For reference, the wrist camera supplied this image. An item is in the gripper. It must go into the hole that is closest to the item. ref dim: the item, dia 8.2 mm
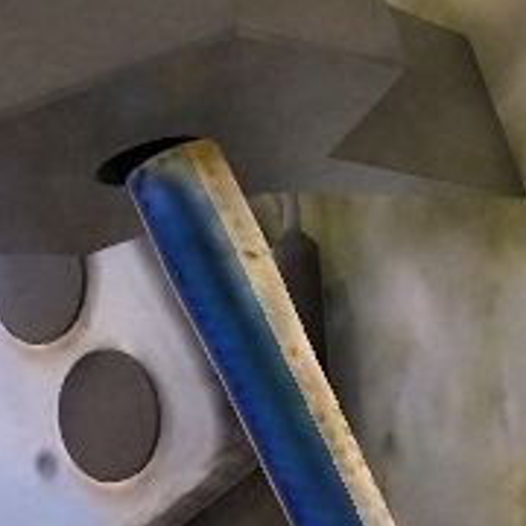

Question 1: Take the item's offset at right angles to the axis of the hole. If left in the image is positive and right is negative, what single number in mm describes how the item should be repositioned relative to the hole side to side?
+1.5 mm
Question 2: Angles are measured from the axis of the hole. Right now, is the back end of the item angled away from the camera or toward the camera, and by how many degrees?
Away from the camera, 3 degrees
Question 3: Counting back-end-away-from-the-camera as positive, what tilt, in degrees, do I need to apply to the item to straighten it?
-3 degrees
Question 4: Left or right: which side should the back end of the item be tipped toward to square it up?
Left
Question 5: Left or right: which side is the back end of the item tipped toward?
Right
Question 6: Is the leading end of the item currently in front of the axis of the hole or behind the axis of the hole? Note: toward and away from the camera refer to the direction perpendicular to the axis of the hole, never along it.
in front
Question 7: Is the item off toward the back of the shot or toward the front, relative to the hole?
Toward the front
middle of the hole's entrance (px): [151, 161]
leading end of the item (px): [171, 163]
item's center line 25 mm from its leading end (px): [302, 440]
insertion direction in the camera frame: [-0.33, -0.93, 0.17]
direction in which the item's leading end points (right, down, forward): [-0.43, -0.89, 0.10]
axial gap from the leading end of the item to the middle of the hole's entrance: 3.1 mm
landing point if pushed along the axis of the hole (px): [159, 128]
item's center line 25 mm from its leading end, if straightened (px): [267, 452]
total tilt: 7 deg
